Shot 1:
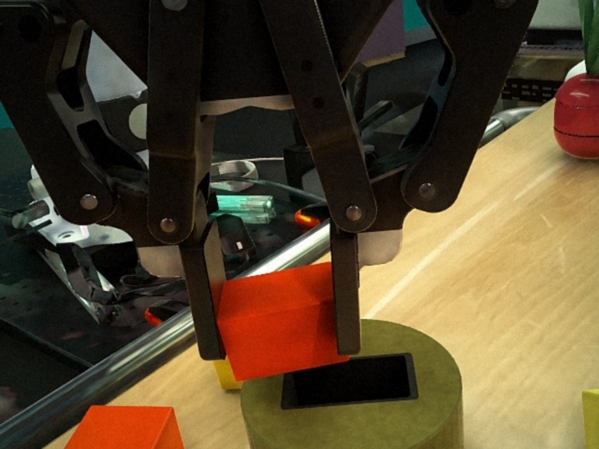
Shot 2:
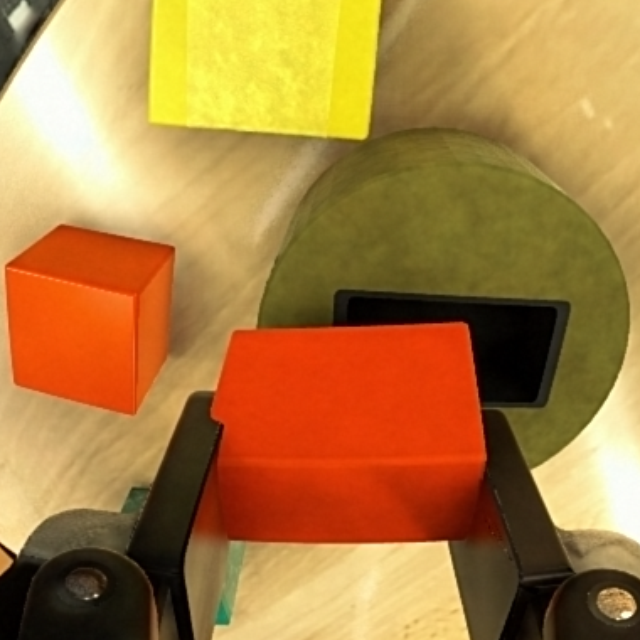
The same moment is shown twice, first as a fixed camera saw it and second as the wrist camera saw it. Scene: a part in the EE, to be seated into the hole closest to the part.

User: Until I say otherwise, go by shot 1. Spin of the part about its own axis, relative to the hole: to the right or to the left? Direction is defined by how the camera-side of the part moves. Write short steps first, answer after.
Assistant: Across its leading end, its midline runs from (234,359) to (346,338)
Matched to the hole, that would run from (234,353) to (346,344)
So it's rolled about 7° to the right
So: right

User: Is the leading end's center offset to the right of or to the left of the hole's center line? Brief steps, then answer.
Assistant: Leading end at (290,349), hole at (348,380)
Gap along the axis ≈ 11.6 mm
Pushed straight in, it lands at (295,377)
Its miss has a component of 52.7 px to the left
Scale that way ≈ 3.04 px/mm
Offset = 52.7 / 3.04 = 17.3 mm
So: left

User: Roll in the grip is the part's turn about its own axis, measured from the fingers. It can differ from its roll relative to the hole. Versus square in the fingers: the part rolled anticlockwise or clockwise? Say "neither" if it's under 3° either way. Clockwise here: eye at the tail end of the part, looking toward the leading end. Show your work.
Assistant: Across its leading end, its midline runs from (234,359) to (346,338)
Square in the fingers, that would run from (234,352) to (347,345)
So it's rolled about 9° anticlockwise
So: anticlockwise

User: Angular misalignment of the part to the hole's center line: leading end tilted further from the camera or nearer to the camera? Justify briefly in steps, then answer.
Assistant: If it were straight, the part would be seen about 55° from end-on
It's seen about 38° from end-on
Its tail end leans 55 - 38 = 17° nearer to the camera, so its leading end points further from the camera
So: further

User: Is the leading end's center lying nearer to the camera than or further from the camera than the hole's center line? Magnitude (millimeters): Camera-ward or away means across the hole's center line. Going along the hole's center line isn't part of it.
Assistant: further, 5.3 mm

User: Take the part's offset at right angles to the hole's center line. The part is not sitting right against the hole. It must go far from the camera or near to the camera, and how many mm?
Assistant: Near to the camera, by 5.3 mm.
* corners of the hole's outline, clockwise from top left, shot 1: (291,364), (404,355), (412,396), (288,406)
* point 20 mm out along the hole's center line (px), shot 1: (342,328)
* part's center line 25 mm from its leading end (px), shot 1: (278,298)
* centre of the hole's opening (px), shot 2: (449,353)
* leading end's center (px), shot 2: (352,364)
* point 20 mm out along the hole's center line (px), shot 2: (463,415)
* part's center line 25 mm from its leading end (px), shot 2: (346,496)
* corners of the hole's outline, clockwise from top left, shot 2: (347,296), (558,307), (537,402), (341,395)
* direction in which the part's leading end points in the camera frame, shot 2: [0.04, -0.59, 0.80]
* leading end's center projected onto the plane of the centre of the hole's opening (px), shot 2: (353,331)

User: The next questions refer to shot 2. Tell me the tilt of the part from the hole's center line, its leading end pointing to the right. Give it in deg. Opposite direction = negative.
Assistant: 3

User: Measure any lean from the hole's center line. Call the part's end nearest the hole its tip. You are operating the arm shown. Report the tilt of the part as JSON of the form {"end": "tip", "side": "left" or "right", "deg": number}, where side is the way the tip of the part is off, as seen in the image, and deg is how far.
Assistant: {"end": "tip", "side": "right", "deg": 3}
